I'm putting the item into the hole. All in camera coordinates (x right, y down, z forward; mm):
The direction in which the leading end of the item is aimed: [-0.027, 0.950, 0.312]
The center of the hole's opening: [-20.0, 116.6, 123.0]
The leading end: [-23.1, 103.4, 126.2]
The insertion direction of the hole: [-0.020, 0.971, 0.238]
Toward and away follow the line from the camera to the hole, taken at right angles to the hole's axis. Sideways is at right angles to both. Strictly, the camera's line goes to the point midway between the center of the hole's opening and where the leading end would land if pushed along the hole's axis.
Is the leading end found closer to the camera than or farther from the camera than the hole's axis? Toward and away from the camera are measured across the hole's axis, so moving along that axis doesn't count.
Farther

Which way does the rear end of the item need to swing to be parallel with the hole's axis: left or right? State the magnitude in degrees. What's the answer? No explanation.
0 degrees

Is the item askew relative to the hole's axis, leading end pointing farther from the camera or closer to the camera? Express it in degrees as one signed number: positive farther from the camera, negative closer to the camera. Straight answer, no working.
4

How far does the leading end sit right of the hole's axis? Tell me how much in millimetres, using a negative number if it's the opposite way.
-2.1
